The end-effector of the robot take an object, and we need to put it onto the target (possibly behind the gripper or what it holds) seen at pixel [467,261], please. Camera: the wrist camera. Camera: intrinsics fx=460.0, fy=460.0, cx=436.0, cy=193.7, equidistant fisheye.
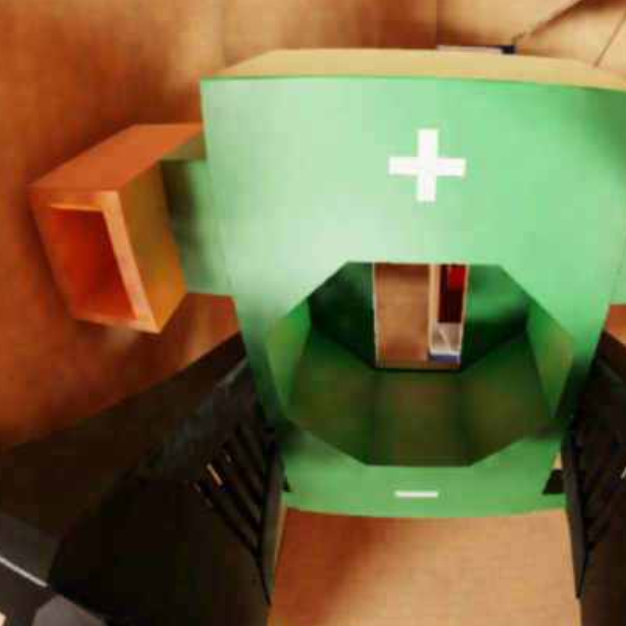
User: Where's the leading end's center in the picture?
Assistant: (419,281)
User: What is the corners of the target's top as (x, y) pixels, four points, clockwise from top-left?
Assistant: (440,183), (505,185), (489,324), (435,324)
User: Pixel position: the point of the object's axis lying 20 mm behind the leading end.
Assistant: (419,341)
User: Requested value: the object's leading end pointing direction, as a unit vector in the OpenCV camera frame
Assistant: [-0.03, -0.40, 0.92]
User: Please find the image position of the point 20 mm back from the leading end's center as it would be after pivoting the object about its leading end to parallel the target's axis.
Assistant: (418,340)
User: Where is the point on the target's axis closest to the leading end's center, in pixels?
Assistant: (472,294)
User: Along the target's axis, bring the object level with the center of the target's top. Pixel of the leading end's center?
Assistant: (420,249)
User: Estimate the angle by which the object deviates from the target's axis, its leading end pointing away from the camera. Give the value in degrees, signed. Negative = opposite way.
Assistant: -1
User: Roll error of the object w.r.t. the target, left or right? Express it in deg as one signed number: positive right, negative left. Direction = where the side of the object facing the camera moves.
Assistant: 1
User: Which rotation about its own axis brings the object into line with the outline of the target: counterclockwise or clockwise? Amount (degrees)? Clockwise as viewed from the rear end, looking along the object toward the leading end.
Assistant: 1° counterclockwise
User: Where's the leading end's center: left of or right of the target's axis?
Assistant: Left
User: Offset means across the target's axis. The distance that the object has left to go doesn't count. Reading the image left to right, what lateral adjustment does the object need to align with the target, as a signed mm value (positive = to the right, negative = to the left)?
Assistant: +11.7 mm
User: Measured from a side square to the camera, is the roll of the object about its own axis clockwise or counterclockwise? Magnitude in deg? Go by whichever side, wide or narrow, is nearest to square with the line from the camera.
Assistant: 1° clockwise
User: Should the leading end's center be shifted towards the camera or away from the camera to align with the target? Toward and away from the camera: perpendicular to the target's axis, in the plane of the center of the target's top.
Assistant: Away
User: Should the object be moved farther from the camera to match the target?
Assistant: Yes
